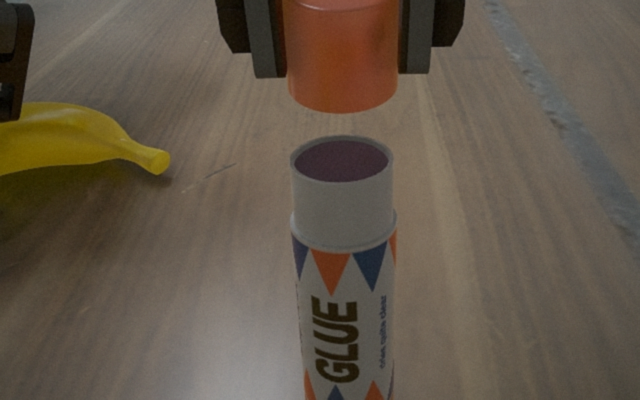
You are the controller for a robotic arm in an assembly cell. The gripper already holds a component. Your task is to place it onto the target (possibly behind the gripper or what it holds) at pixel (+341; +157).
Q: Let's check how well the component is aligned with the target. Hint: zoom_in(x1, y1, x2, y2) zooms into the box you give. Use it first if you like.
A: zoom_in(220, 0, 510, 290)
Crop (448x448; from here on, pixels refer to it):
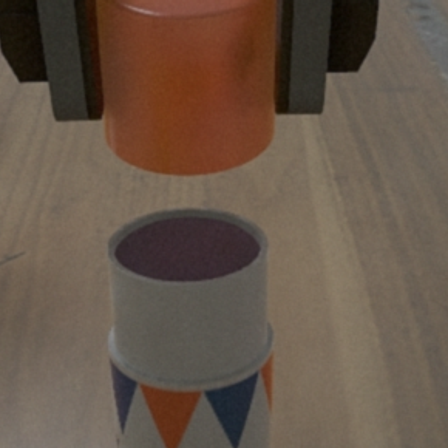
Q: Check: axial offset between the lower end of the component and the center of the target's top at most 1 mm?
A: no
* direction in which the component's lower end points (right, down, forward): [0.05, 0.76, 0.65]
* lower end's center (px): (189, 130)
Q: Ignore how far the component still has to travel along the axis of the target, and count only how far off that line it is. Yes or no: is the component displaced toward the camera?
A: No
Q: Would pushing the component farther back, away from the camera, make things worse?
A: Yes
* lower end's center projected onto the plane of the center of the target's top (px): (191, 197)
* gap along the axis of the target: 12.0 mm
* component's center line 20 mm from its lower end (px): (186, 11)
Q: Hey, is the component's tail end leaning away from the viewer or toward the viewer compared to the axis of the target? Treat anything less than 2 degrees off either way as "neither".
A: toward
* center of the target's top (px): (187, 243)
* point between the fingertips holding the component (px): (187, 50)
